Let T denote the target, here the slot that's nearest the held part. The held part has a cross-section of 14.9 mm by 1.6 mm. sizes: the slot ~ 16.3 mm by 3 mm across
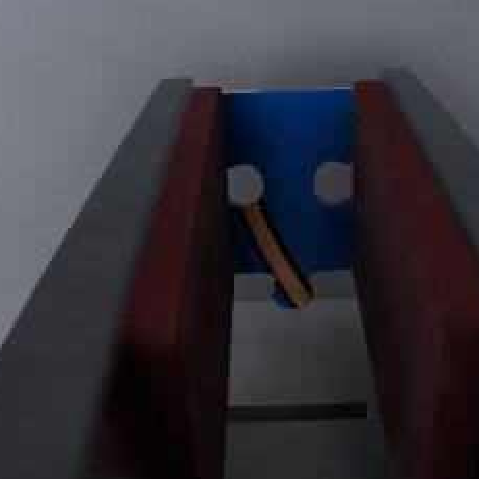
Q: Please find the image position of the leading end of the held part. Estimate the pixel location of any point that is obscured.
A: x=293, y=306

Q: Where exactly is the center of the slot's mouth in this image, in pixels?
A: x=292, y=413

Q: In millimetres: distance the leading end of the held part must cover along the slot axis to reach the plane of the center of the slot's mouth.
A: 7.5 mm

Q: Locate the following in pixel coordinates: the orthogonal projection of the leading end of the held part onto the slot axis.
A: x=292, y=352

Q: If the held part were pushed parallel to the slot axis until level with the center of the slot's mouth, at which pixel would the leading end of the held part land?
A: x=293, y=362

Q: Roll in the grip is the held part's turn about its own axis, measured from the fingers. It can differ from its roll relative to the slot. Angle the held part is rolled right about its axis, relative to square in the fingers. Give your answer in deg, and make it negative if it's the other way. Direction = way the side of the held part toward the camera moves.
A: -2

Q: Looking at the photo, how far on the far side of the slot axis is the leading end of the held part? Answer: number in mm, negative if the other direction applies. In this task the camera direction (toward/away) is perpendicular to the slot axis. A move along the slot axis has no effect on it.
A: 10.7

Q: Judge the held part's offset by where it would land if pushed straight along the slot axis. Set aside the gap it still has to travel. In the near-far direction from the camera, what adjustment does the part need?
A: Move it nearer the camera.

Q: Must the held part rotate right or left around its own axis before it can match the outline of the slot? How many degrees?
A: 3° right

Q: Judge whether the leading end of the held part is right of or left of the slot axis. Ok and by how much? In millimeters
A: 0.2 mm right

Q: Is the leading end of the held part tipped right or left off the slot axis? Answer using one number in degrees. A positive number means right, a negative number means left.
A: 2
